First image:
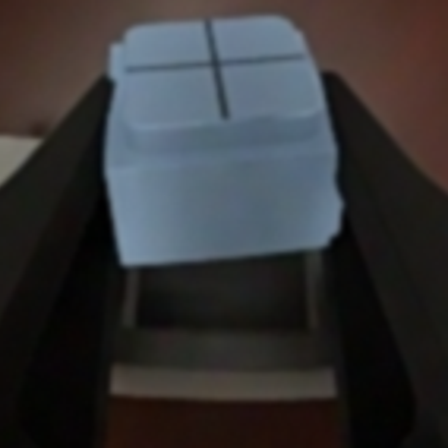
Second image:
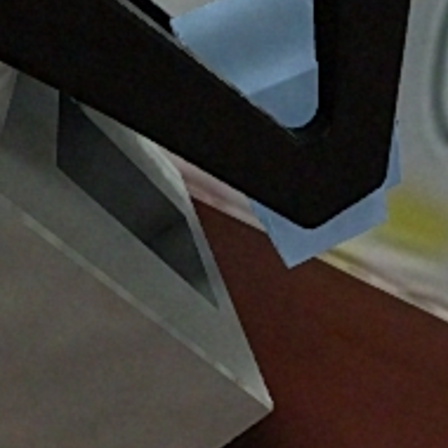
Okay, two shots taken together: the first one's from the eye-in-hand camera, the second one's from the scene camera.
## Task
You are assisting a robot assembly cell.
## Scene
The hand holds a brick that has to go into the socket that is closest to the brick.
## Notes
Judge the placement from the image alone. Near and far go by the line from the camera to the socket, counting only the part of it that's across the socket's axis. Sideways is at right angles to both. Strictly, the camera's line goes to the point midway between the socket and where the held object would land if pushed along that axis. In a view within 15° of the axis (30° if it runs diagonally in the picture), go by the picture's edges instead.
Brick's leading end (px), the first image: (219, 186)
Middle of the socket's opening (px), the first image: (221, 246)
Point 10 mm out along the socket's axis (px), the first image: (221, 220)
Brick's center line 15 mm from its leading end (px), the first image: (216, 113)
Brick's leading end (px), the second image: (229, 147)
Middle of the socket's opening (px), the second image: (138, 197)
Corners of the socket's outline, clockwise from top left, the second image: (59, 86), (185, 215), (221, 312), (56, 166)
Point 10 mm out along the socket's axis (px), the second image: (186, 160)
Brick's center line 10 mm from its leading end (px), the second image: (284, 122)
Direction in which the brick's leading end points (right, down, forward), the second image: [-0.89, 0.44, -0.11]
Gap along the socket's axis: 1.67 cm
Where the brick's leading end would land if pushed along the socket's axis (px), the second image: (150, 208)
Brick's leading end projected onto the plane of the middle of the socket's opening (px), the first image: (220, 233)
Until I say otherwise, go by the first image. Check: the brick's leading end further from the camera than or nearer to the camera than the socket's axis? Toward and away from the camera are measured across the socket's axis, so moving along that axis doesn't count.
Further
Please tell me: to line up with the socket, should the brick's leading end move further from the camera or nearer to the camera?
Nearer
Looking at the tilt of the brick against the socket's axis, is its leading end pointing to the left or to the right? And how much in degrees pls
0°
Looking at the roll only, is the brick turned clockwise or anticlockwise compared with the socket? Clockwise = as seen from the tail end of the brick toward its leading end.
Anticlockwise
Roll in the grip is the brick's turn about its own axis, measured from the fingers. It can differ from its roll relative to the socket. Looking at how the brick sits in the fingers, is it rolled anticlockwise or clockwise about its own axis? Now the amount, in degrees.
6° anticlockwise
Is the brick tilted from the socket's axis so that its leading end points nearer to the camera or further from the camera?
Nearer
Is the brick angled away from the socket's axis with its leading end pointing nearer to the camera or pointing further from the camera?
Nearer
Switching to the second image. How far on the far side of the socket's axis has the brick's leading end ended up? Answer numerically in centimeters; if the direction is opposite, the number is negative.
0.14
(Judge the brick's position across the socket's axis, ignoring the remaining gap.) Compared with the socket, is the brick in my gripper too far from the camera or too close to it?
It's too far from the camera.
